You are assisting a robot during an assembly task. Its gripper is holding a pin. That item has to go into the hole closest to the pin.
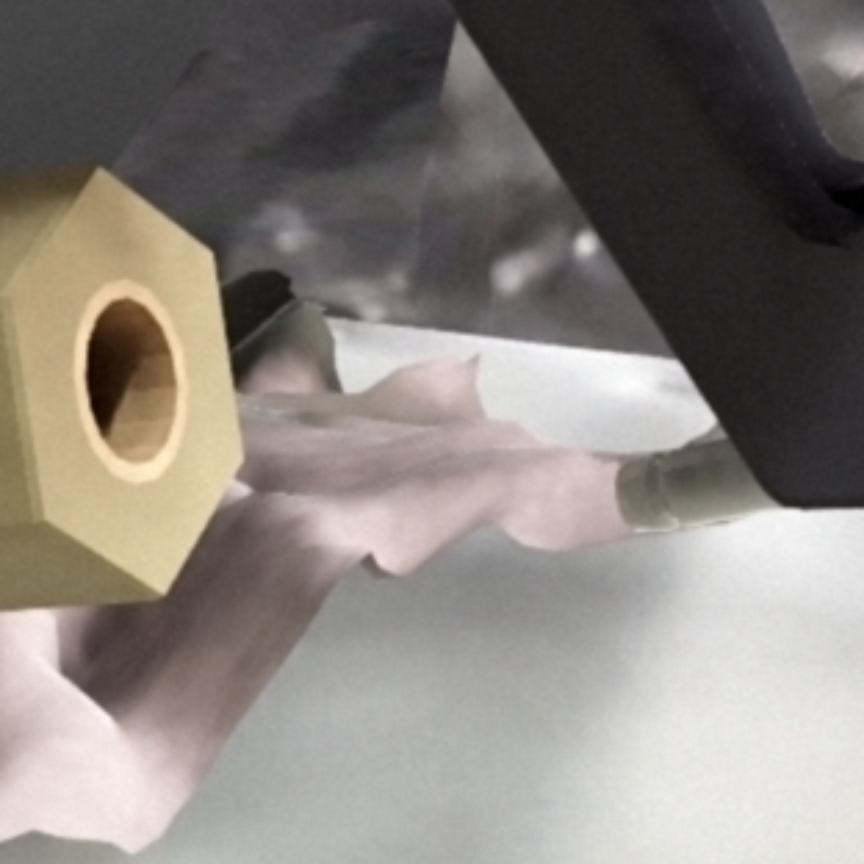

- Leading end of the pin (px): [631, 497]
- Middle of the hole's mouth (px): [131, 381]
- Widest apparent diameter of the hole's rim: 168 px
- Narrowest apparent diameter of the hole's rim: 91 px
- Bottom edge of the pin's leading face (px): [638, 535]
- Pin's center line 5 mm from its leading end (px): [715, 480]
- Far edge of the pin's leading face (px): [648, 495]
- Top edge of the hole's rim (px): [123, 296]
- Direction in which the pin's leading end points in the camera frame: [-0.86, 0.20, 0.48]
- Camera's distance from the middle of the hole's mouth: 23.3 cm
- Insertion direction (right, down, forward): [-0.87, 0.11, 0.47]
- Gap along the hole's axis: 24 mm
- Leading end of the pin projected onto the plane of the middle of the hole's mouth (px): [237, 532]
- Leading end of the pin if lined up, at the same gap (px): [534, 336]
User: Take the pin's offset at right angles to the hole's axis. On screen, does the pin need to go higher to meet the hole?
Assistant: Yes
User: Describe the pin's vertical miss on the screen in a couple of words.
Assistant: Too far down
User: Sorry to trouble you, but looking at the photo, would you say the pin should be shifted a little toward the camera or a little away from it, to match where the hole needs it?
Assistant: toward
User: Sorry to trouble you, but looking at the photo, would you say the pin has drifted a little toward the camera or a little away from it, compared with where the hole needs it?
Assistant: away
